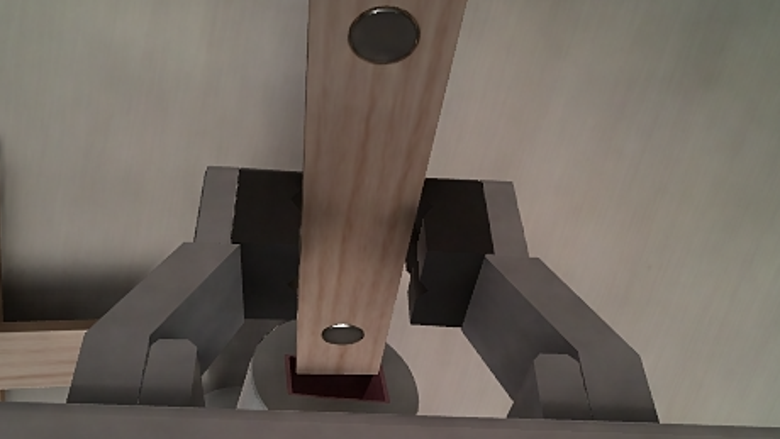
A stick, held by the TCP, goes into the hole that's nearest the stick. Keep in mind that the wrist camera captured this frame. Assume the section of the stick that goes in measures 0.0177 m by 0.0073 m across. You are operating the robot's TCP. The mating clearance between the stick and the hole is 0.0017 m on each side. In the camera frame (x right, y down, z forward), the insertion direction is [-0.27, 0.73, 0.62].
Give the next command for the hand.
Swing the stick's rear end 7° to the right and 19° further from the camera, pivoting on its leading end. Twist it 3° anticlockwise, as seen from its rear end. Shift the stick 2 mm to the right. Then guide it straight in.
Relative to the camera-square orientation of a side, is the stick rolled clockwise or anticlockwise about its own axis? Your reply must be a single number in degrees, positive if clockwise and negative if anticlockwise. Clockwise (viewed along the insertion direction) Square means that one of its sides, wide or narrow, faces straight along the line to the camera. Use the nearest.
-7
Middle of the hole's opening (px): [337, 378]
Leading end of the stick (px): [336, 359]
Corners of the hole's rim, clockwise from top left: [288, 356], [378, 365], [385, 401], [292, 393]
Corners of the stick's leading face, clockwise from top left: [296, 344], [376, 345], [378, 375], [295, 374]
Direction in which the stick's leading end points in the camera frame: [-0.06, 0.55, 0.83]
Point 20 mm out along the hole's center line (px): [363, 315]
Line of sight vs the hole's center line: 44°
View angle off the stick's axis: 27°
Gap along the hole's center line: 6 mm
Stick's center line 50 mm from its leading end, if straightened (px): [414, 168]
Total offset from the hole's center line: 2 mm
